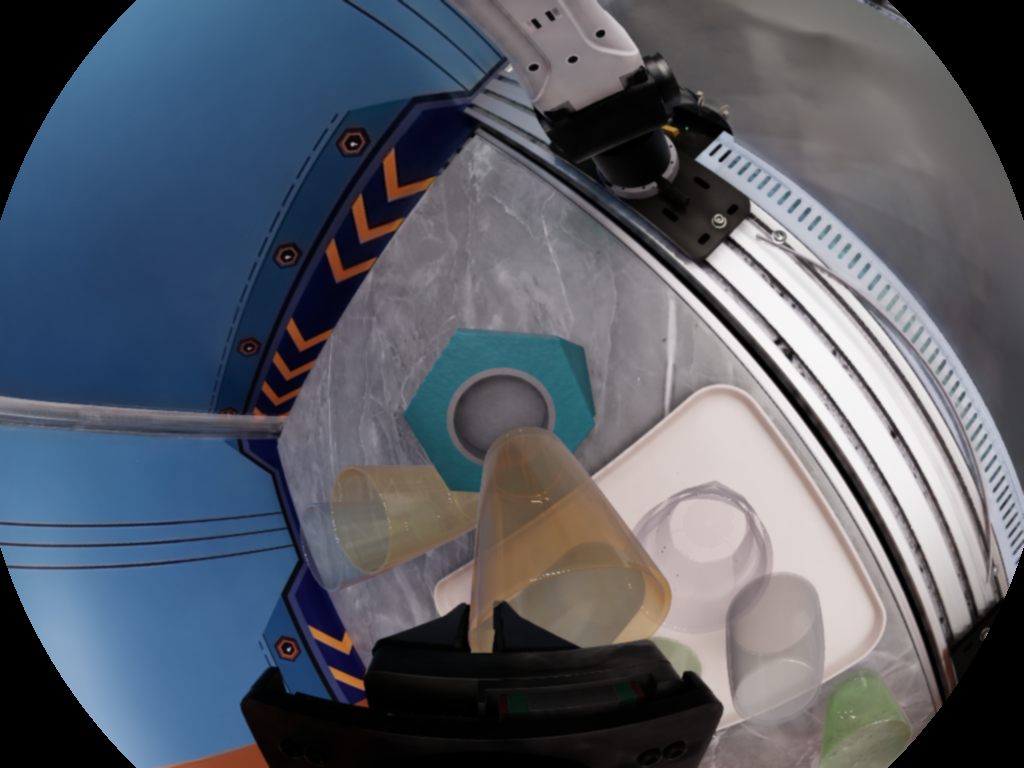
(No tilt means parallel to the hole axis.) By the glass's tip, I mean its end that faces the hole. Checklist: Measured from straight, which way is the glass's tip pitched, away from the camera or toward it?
The tip is pitched 2° toward the camera.

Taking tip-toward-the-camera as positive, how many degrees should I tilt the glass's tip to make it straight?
-2 degrees

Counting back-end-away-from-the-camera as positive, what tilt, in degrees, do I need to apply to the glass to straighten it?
-2 degrees

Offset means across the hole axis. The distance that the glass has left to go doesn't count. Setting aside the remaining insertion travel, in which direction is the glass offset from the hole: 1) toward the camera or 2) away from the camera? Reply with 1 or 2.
2

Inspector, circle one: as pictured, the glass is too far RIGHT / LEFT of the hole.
Right

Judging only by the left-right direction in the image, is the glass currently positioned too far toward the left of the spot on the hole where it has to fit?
No

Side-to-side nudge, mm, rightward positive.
-9.9 mm
